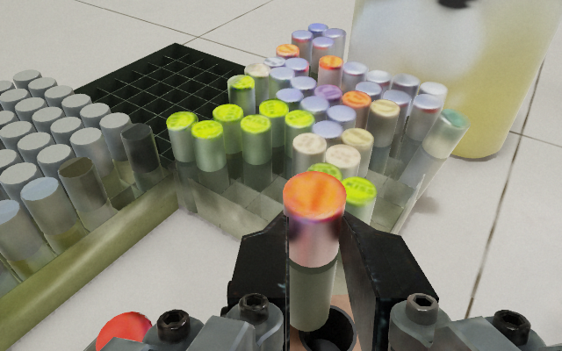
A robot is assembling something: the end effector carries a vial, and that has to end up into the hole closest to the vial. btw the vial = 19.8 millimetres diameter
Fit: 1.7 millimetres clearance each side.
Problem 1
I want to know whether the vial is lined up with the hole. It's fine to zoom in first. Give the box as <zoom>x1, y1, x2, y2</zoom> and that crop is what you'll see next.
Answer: <zoom>180, 141, 390, 351</zoom>
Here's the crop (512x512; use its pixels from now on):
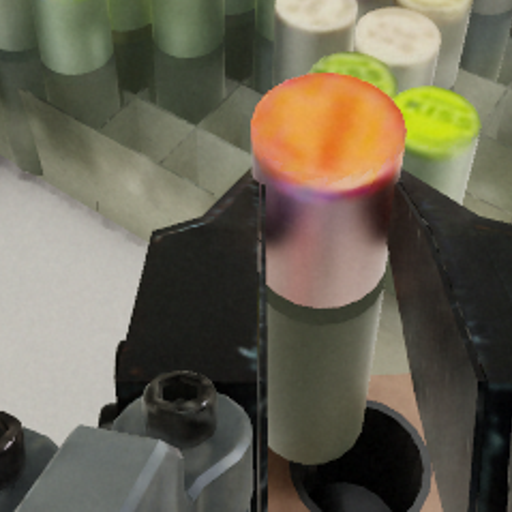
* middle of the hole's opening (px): [360, 463]
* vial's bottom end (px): [308, 415]
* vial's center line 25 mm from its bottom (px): [313, 343]
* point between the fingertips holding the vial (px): [323, 182]
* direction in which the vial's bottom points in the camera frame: [0.01, 0.72, 0.69]
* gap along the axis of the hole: 0.9 cm
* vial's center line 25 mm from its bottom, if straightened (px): [317, 339]
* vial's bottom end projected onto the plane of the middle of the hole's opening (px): [305, 440]
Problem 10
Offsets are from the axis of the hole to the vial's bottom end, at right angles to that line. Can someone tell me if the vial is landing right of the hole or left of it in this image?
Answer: It's landing left of it.
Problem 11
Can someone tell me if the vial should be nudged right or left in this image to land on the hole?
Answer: It should be nudged right.
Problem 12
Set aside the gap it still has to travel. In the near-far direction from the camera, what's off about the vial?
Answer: It's too far from the camera.
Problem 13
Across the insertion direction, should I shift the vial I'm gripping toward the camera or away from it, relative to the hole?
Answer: I should shift it toward the camera.
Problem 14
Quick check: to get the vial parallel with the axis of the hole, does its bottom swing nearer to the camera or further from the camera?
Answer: nearer
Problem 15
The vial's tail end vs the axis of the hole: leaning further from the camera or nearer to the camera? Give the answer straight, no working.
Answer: nearer
